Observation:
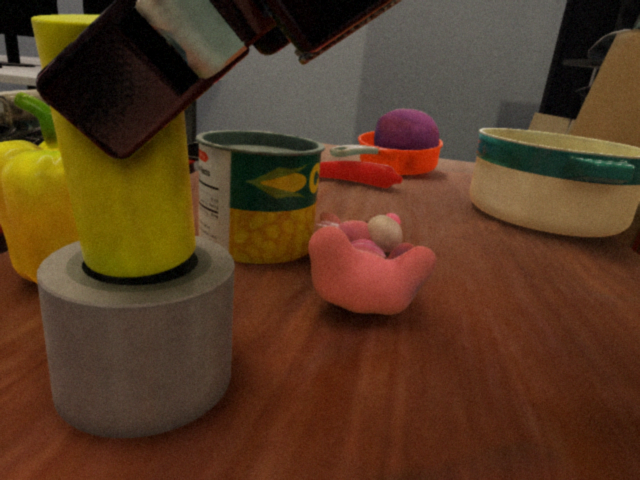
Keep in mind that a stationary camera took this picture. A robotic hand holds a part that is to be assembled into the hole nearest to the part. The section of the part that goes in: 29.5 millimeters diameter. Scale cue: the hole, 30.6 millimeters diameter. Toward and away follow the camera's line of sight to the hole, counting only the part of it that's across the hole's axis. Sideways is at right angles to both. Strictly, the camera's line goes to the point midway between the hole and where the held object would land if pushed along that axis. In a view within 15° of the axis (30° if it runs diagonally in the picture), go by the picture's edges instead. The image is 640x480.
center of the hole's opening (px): (142, 261)
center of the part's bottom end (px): (141, 249)
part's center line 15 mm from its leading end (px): (134, 200)
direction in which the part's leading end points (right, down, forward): [-0.05, 0.88, 0.47]
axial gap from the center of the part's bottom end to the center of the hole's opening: 3.6 mm
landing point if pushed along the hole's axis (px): (142, 261)
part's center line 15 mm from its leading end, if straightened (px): (139, 197)

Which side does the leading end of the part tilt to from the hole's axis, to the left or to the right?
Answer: right

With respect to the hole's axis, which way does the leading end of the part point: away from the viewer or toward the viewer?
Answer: away

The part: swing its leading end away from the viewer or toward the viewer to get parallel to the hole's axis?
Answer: toward
